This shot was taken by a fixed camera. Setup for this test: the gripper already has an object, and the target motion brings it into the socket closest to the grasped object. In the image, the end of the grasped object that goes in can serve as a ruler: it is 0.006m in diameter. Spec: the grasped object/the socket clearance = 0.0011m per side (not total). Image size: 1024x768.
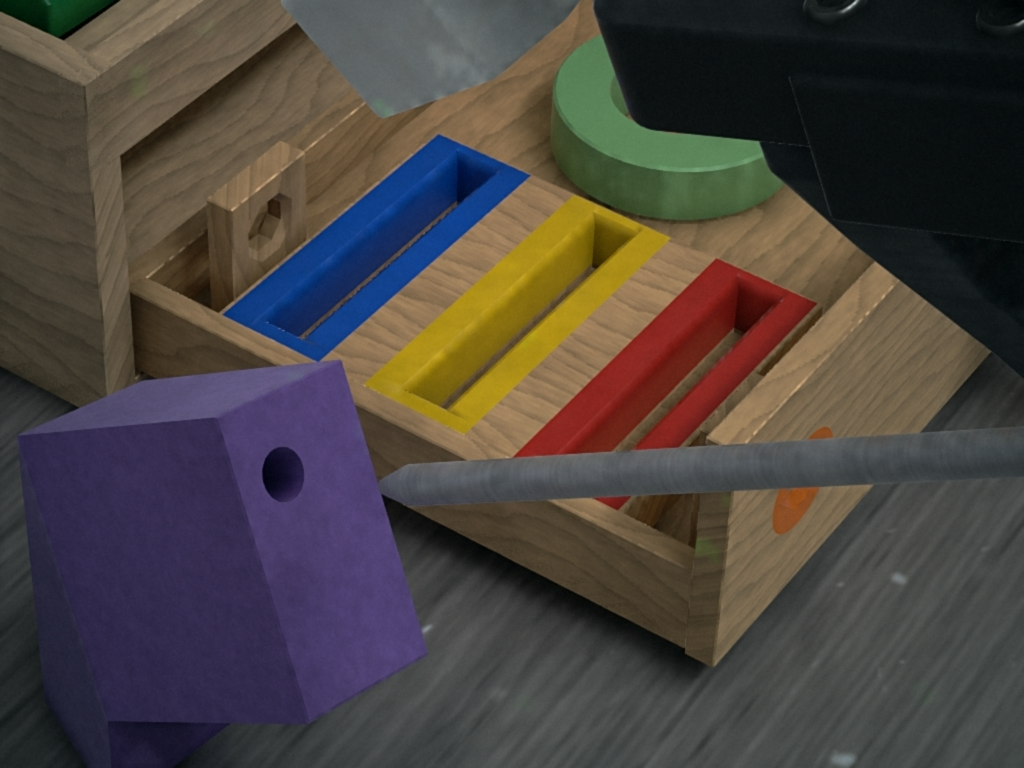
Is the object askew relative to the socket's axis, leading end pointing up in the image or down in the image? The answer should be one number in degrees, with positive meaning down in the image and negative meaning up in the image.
0
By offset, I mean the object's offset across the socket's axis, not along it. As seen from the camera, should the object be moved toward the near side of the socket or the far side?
near
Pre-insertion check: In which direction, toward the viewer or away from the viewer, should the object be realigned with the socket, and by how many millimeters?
Toward the viewer, 2.0 mm
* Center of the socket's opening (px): x=283, y=474
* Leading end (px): x=381, y=486
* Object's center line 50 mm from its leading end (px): x=643, y=472
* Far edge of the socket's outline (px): x=304, y=473
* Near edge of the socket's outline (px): x=262, y=475
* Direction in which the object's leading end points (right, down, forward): [-0.72, 0.06, 0.69]
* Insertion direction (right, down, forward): [-0.71, 0.07, 0.70]
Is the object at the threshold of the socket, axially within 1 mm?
No
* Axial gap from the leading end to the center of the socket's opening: 18.8 mm
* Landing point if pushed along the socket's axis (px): x=294, y=492
